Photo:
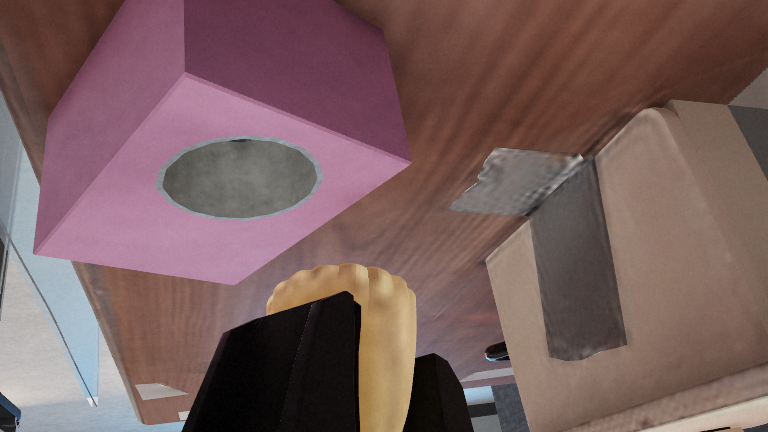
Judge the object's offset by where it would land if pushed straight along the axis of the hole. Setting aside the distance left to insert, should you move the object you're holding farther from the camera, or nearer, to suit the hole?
Nearer
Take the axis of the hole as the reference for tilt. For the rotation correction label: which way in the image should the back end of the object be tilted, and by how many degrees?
Right, 7.2°
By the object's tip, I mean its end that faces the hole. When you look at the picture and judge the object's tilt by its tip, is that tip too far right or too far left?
The tip is too far right.
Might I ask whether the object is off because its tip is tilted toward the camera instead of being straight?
No
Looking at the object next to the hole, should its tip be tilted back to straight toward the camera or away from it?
Its tip should be tilted back toward the camera.
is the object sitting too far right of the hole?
yes
